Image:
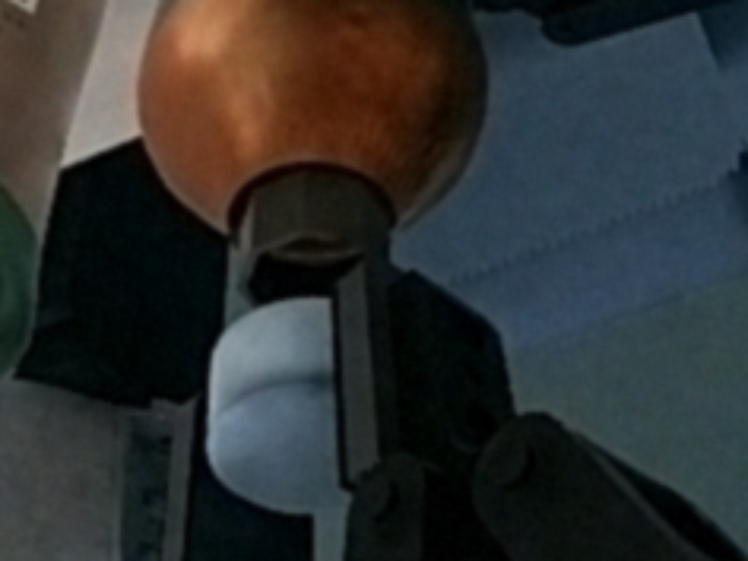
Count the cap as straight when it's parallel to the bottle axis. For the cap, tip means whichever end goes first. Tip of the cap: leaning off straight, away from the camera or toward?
Away
